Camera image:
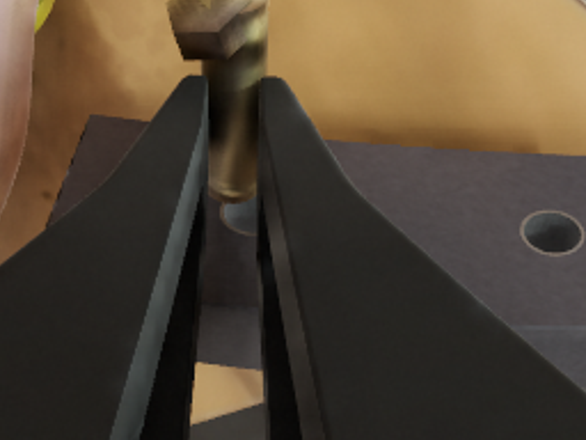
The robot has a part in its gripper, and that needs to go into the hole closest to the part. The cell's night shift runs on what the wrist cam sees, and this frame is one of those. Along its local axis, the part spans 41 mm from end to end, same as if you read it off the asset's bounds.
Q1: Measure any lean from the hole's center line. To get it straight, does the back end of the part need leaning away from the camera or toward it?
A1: Away from the camera
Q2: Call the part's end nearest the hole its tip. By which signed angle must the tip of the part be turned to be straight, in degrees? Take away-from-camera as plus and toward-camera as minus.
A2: -4°
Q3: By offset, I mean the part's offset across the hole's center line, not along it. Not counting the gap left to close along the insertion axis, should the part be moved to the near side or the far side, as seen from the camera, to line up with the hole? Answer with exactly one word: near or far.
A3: far
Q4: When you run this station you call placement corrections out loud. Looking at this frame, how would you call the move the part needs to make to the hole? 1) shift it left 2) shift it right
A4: 2
